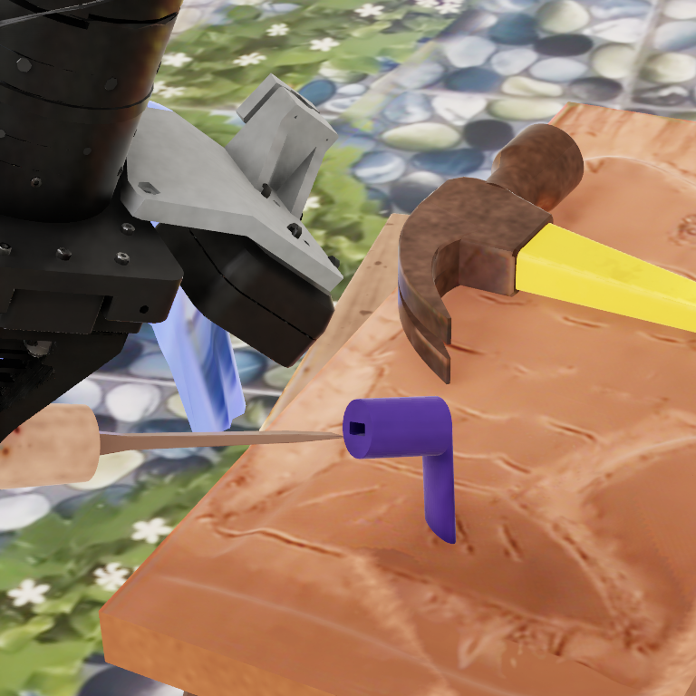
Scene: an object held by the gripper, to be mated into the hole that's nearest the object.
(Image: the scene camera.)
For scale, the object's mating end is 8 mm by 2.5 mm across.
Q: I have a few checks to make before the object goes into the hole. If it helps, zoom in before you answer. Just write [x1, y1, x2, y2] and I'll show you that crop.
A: [230, 360, 400, 530]
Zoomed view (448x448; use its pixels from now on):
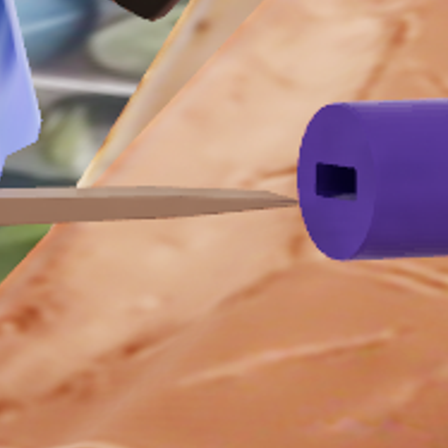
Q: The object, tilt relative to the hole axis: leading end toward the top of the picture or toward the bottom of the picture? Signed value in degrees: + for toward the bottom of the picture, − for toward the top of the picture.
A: +1
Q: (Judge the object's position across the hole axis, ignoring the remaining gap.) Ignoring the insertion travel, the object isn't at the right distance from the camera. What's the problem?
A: It's too far from the camera.
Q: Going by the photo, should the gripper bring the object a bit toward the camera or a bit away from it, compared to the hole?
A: A bit toward the camera, 4.2 mm.
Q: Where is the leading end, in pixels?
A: (281, 198)
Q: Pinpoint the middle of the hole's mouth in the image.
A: (335, 181)
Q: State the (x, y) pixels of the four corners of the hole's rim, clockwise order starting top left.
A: (315, 162), (356, 168), (356, 201), (315, 195)
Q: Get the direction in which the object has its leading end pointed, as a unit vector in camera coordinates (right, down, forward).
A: [0.87, -0.01, 0.50]
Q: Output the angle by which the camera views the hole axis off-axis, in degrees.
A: 60°
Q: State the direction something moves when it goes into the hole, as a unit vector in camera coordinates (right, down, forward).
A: [0.87, -0.02, 0.50]
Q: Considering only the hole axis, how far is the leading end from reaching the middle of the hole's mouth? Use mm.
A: 4.7 mm
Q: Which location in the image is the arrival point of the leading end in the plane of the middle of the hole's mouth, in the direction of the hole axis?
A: (317, 196)
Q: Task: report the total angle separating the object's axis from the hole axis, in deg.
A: 1°
